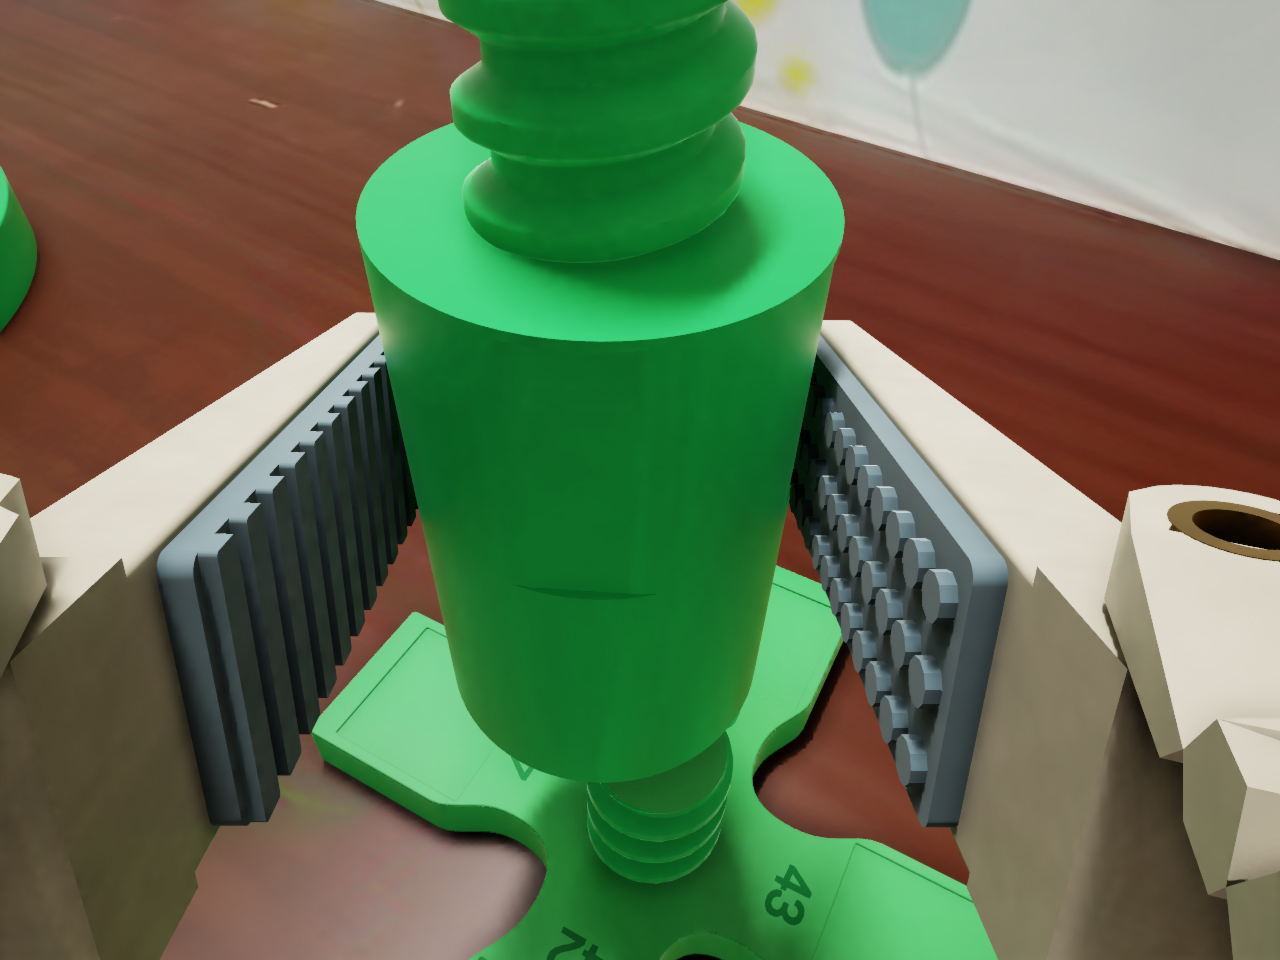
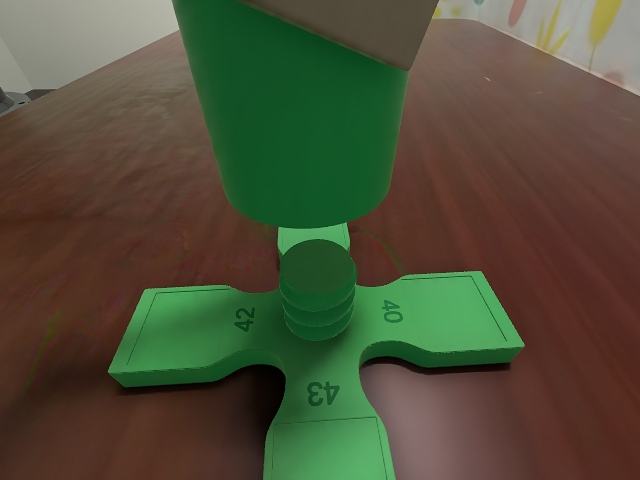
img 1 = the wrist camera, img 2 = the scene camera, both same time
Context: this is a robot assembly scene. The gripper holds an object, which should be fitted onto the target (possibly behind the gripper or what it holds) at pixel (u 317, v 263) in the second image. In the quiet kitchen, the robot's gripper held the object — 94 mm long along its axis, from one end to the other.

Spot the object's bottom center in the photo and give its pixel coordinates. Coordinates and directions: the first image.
(605, 641)

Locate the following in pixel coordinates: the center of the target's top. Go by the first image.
(658, 746)

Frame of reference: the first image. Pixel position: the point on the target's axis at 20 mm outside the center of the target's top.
(664, 676)

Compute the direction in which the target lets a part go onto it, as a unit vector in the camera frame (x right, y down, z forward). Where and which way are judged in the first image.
[-0.03, 0.71, 0.71]

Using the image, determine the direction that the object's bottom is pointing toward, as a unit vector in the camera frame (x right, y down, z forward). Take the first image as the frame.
[-0.02, 0.71, 0.71]

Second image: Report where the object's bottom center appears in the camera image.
(307, 175)

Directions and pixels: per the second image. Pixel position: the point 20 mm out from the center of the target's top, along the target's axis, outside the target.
(315, 209)

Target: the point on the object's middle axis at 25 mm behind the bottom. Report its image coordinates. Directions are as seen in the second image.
(302, 65)

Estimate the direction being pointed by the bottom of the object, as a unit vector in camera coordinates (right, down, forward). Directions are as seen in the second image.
[0.01, 0.73, 0.68]

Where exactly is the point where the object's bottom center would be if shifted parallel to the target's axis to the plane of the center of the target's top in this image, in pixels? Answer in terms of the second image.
(310, 243)

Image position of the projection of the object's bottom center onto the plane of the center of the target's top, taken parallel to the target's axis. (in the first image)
(605, 730)

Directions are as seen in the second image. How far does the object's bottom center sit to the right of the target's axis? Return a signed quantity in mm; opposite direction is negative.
-1.8

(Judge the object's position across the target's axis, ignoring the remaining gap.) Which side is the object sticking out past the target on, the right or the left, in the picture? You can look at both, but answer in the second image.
left

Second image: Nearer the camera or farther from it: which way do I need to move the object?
Nearer the camera.

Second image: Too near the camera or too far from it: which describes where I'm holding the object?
Too far from it.

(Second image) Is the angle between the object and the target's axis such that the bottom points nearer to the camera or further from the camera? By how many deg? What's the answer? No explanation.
0 degrees
